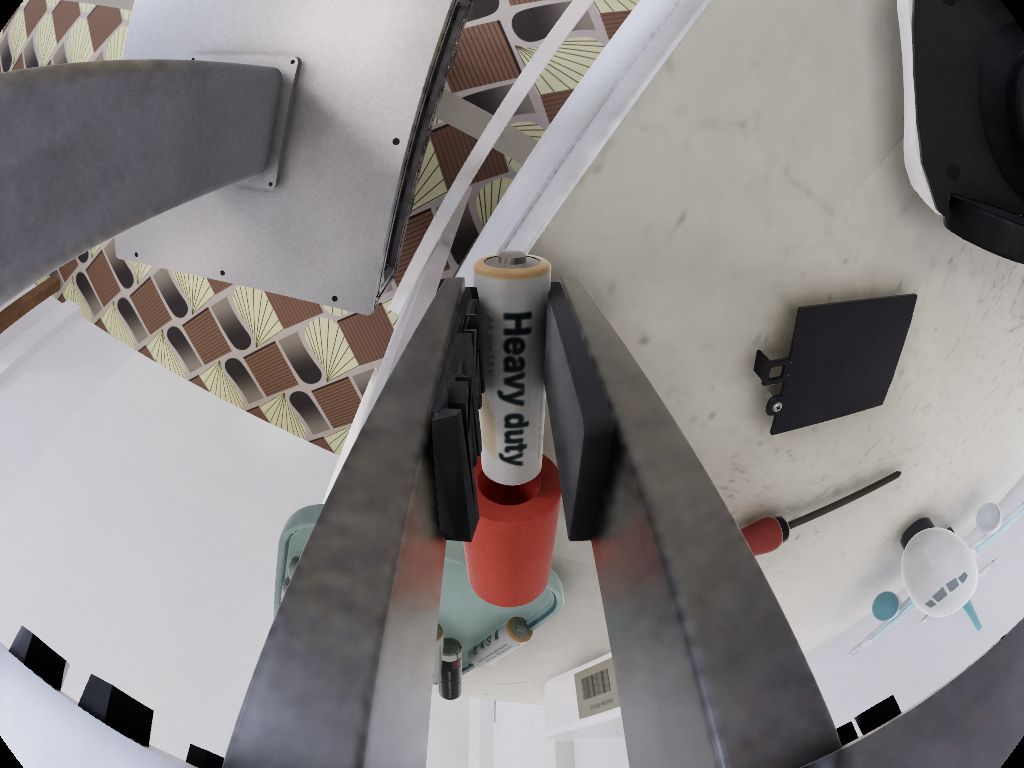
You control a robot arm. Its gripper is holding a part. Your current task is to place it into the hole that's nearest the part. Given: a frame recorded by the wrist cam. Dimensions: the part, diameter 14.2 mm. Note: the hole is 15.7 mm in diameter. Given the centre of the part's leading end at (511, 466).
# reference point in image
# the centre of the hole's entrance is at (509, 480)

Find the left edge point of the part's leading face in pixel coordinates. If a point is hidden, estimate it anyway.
(481, 466)

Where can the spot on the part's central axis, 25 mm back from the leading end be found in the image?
(511, 375)

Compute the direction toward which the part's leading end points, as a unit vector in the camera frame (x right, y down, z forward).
[0.00, 0.86, 0.51]

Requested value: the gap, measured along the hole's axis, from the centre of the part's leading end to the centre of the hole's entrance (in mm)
5.1

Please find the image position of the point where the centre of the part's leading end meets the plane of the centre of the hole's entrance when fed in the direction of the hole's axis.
(511, 481)

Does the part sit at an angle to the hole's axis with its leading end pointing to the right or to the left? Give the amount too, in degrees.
0°

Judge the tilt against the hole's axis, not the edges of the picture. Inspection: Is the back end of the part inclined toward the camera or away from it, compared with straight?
The back end is inclined 4° away from the camera.

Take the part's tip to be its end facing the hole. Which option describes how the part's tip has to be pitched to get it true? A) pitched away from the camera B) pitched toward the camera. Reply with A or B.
A
